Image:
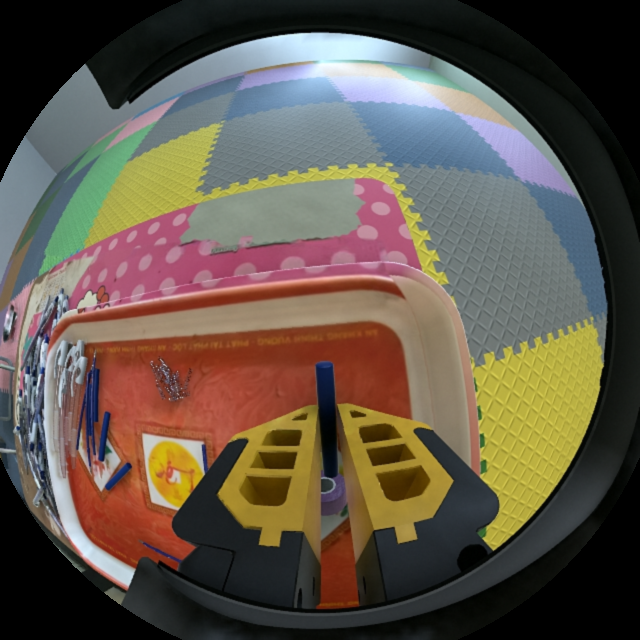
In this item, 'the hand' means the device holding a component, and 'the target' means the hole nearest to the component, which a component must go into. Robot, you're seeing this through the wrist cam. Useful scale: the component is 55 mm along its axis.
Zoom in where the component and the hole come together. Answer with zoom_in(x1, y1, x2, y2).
zoom_in(280, 410, 420, 550)
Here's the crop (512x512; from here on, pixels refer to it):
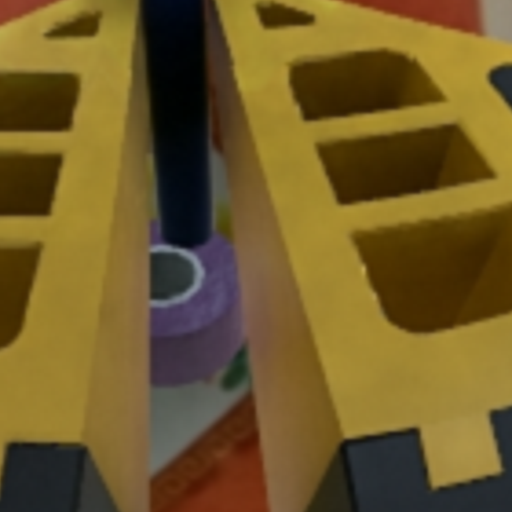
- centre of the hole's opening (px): (161, 275)
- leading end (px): (186, 232)
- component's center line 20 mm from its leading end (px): (179, 114)
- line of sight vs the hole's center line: 38.3°
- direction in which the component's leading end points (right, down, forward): [0.06, 0.98, 0.17]
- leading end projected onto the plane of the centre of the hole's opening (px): (196, 322)
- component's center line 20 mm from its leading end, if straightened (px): (175, 120)
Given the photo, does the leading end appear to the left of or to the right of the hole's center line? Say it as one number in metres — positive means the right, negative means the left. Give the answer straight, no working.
0.004
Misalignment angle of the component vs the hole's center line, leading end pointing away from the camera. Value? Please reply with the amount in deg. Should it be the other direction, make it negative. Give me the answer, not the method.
-2.7
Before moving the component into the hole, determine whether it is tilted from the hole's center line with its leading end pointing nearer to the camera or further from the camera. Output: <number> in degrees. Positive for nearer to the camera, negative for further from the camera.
2.7
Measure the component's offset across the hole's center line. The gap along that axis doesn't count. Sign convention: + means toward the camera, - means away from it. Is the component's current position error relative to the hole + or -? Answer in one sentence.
The error is +.
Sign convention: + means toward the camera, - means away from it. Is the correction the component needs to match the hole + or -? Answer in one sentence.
The correction is -.
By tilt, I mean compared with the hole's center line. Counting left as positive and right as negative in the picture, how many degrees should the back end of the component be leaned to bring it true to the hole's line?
1.7°
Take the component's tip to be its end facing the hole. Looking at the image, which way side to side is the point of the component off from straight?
Left
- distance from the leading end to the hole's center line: 0.011 m
